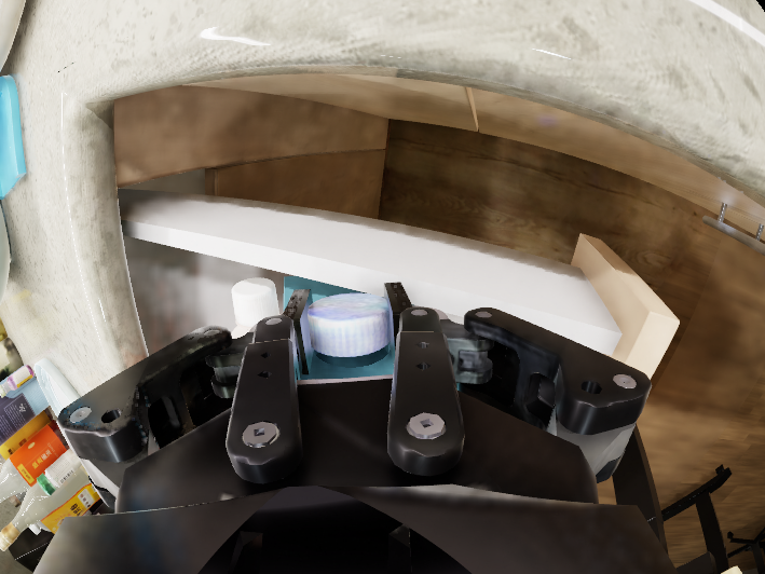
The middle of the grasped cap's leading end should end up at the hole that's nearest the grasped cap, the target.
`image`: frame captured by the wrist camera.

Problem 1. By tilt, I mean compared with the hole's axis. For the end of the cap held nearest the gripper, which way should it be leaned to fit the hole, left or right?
right
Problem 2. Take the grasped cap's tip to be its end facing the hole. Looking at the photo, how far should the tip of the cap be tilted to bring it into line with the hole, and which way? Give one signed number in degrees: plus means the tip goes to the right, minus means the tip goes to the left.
-3°
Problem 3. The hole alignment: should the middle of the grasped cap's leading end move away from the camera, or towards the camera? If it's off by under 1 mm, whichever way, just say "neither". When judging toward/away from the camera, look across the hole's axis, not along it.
Away
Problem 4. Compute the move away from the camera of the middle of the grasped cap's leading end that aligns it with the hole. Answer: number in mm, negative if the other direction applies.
10
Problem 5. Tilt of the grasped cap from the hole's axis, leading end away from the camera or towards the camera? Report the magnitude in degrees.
7 deg towards
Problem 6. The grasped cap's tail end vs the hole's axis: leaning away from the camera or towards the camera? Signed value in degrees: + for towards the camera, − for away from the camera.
-7
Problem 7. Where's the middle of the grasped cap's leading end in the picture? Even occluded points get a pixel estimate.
[350, 338]
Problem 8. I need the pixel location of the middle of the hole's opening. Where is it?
[351, 343]
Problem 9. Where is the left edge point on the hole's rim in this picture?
[312, 344]
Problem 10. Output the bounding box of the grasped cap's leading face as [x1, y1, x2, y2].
[309, 322, 391, 357]
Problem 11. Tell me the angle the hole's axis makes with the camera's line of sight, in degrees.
57
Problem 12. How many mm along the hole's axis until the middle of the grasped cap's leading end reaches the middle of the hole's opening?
9 mm
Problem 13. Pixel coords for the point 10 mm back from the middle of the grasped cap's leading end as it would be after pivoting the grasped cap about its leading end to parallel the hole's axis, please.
[350, 316]
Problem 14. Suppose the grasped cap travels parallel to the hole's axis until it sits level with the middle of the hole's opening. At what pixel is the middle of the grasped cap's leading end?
[351, 357]
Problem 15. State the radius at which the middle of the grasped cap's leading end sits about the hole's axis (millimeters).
10
